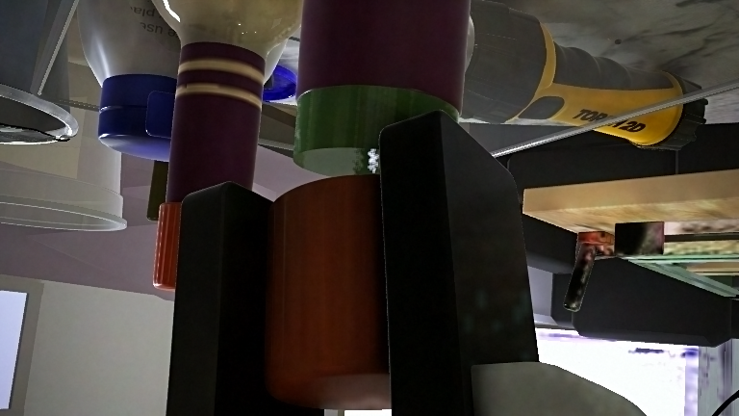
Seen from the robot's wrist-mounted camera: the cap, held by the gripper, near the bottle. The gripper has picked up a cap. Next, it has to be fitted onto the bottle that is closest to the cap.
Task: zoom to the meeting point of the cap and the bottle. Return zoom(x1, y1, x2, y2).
zoom(220, 16, 620, 416)
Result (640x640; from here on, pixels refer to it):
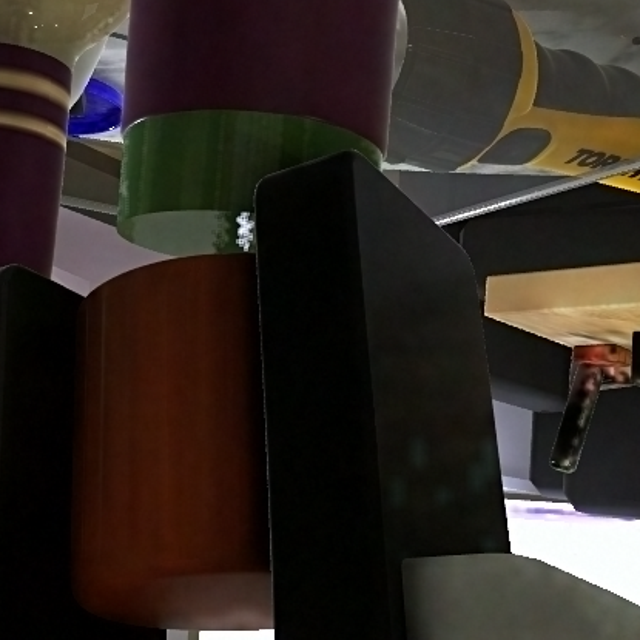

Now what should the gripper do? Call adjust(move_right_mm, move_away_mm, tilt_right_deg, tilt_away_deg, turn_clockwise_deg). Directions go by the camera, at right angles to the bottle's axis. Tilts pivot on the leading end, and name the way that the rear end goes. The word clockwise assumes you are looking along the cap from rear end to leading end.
adjust(0.6, 1.5, -6, 15, 0)

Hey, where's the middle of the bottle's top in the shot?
(245, 243)

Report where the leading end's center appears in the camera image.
(231, 319)

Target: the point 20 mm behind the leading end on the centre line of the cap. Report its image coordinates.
(238, 578)

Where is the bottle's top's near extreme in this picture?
(248, 212)

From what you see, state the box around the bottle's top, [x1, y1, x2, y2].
[116, 210, 375, 269]

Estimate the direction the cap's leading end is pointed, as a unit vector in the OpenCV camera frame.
[-0.03, -0.91, 0.41]

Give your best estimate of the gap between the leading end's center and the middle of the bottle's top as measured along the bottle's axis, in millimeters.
6.4 mm

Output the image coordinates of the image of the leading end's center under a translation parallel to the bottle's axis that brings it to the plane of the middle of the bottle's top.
(238, 238)
